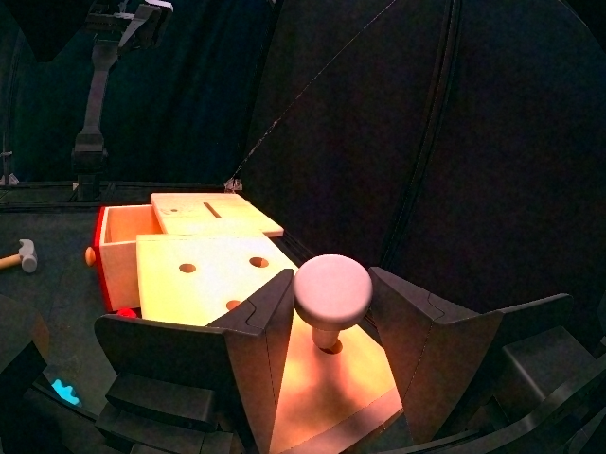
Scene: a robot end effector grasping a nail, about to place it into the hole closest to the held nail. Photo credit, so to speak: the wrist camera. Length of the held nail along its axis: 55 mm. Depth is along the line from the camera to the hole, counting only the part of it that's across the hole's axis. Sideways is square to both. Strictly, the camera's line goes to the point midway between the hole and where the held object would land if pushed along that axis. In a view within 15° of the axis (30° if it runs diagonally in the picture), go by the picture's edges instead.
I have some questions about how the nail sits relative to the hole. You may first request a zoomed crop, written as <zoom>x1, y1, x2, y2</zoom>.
<zoom>290, 230, 430, 370</zoom>
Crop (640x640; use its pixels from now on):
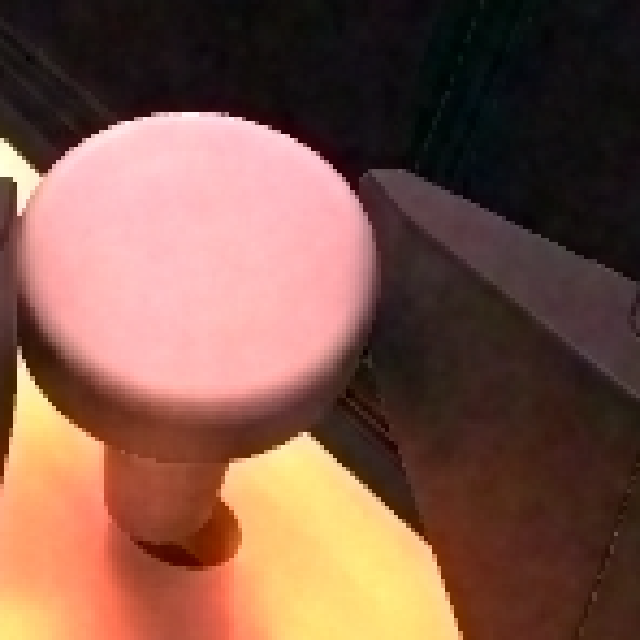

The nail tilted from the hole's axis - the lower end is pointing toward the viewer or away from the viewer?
away

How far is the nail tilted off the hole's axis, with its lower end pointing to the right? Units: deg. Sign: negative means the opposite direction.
4

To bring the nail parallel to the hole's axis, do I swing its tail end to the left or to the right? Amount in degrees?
4° right

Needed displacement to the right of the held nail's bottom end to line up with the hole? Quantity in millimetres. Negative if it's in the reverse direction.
4.1

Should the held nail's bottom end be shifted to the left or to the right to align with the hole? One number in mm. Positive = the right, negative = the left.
4.1
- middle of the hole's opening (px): (182, 522)
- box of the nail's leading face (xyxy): [102, 442, 216, 544]
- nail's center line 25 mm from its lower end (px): (174, 403)
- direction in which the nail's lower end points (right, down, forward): [0.00, 0.73, 0.68]
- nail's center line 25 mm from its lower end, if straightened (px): (221, 340)
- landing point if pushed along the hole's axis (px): (149, 516)
